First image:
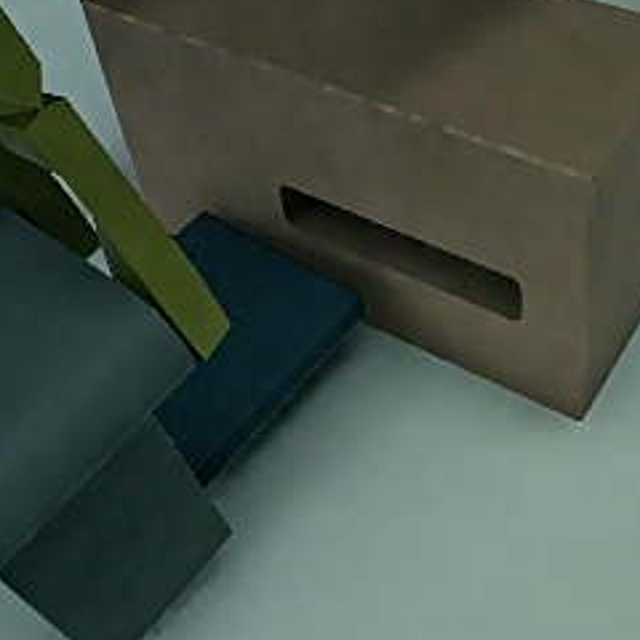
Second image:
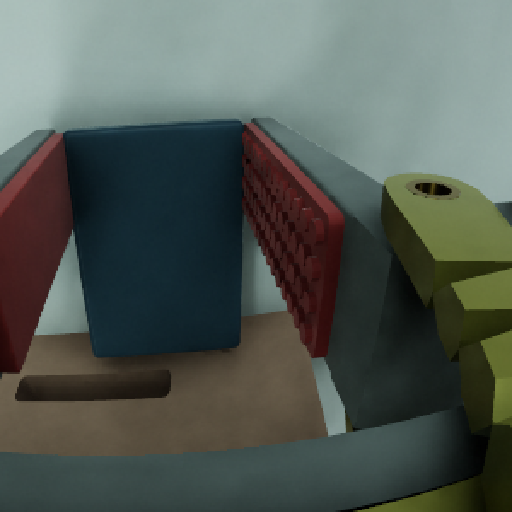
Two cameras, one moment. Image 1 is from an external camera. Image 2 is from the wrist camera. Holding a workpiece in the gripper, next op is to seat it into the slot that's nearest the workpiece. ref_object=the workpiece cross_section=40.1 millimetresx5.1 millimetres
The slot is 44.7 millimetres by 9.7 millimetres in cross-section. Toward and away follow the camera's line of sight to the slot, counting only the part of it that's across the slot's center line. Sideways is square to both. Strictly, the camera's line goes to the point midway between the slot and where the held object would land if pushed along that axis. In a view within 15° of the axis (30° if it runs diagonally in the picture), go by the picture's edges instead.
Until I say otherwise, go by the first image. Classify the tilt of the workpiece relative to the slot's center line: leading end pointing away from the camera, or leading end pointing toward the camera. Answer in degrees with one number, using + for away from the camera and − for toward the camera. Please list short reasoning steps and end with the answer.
If it were straight, the workpiece would be seen about 61° from end-on
It's seen about 71° from end-on
Its tail end leans 71 - 61 = 10° away from the camera, so its leading end points toward the camera
Final answer: -10
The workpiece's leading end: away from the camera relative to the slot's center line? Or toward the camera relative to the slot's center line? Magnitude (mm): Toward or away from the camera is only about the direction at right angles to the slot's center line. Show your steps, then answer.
The first image: leading end at (282,255), slot at (394,250)
The second image: leading end at (166,350), slot at (90,387)
Let g be the gap along the axis, d the offset away from the first image's camera, and s the offset to the right in the first image
s ≈ -13.0 mm
In the first image it looks 12.9 mm out along the axis: 0.84 g + 0.55 d + 0.03 s = 12.9
In the second image it looks 23.2 mm across the axis (right is positive): 0.88 d - 0.48 s = 23.2
Solving: g = 3.2 mm, d = 19.3 mm
Final answer: away, 19.3 mm
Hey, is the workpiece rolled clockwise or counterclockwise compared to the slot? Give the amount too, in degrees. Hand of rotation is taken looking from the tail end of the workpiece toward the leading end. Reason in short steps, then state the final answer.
Across its leading end, its midline runs from (207,215) to (368,301)
Matched to the slot, that would run from (203,206) to (371,310)
So it's rolled about 7° counterclockwise
Final answer: counterclockwise, 7°
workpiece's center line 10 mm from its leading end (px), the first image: (241,296)
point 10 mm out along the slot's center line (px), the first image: (358,293)
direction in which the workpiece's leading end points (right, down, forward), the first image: [0.63, -0.62, 0.46]
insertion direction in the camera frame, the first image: [0.54, -0.57, 0.62]
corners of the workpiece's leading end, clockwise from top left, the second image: (94,348), (237,338), (240,349), (93,360)
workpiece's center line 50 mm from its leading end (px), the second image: (155,176)
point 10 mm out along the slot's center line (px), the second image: (79,363)
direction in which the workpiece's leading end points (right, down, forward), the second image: [0.05, 0.94, 0.34]
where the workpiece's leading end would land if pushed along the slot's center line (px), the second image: (168,357)
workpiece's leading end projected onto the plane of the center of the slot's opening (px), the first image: (294,243)
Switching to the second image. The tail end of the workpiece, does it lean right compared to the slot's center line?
yes
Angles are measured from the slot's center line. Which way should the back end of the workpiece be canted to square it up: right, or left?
It should be canted left.
